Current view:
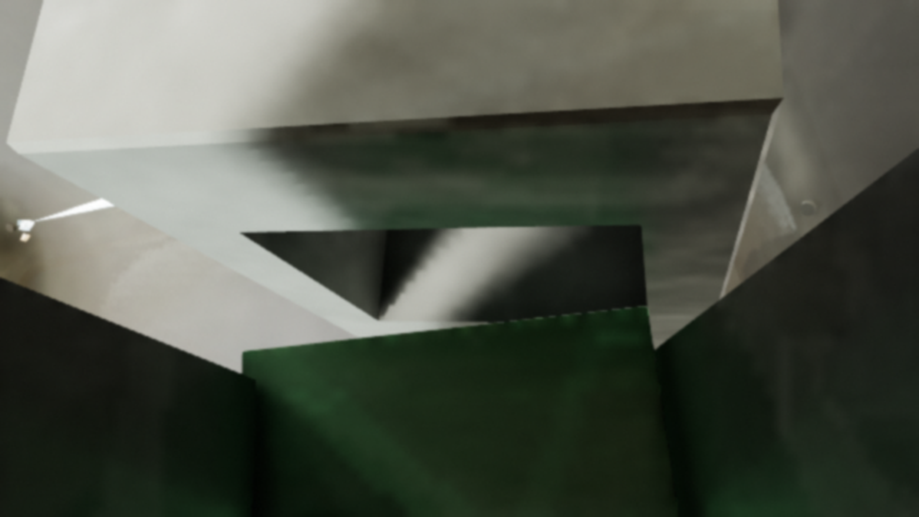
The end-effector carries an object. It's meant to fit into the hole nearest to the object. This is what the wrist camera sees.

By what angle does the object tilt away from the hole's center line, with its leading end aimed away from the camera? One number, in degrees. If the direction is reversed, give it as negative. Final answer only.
0

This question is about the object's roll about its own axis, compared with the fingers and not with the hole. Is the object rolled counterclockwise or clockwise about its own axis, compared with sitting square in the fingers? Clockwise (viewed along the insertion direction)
counterclockwise

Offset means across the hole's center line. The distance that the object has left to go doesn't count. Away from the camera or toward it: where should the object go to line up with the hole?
Toward it

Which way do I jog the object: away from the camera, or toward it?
toward

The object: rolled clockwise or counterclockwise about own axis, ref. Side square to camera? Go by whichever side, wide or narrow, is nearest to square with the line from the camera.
counterclockwise

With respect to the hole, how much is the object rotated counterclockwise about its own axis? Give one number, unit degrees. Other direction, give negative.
-4

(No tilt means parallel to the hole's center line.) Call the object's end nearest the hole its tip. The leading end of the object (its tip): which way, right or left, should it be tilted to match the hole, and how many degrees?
Right, 8°

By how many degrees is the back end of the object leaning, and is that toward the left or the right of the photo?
8°, toward the right.
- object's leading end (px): [471, 358]
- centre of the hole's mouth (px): [474, 285]
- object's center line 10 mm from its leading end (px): [479, 450]
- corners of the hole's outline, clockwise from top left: [238, 232], [641, 224], [648, 324], [378, 320]
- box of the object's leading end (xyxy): [240, 305, 647, 391]
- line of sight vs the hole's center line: 75°
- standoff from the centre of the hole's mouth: 8 mm
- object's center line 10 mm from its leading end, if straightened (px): [465, 450]
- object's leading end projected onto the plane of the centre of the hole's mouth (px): [476, 289]
